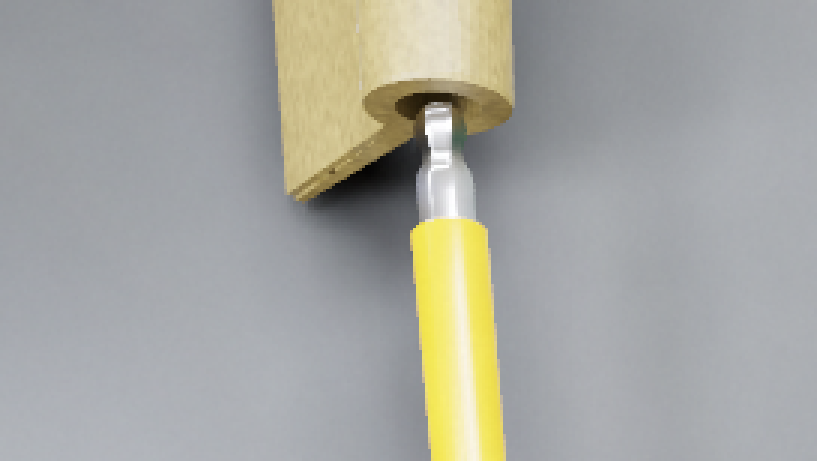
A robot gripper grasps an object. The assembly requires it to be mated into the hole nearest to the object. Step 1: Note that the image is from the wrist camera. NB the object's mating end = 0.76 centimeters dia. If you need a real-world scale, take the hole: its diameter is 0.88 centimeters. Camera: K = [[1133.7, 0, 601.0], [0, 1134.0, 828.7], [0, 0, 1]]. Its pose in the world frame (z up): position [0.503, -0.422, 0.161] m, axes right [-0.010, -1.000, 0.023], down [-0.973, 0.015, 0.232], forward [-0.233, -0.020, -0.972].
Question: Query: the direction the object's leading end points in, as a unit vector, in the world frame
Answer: [1.00, 0.06, -0.07]
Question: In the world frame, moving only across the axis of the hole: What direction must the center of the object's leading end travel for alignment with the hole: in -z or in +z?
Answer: -z
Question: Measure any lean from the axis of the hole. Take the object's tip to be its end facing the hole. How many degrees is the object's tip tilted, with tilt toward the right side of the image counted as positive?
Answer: -3°
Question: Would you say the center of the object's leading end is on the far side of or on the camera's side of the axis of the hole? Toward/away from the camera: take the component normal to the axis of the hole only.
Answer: Camera's side
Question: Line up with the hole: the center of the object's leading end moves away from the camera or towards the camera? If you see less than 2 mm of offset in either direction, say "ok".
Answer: Away
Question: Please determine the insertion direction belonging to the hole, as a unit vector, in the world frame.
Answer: [1.00, 0.00, 0.00]
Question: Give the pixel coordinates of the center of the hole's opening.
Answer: [438, 108]
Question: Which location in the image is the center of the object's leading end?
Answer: [438, 108]
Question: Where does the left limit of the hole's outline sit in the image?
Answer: [394, 106]
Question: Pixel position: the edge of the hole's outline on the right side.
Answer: [481, 110]
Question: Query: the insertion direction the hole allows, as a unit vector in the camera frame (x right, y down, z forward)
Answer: [-0.01, -0.97, -0.23]
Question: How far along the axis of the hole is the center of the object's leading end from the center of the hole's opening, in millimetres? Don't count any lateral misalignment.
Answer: 1 mm
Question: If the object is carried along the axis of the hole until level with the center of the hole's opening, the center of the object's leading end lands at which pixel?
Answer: [437, 96]
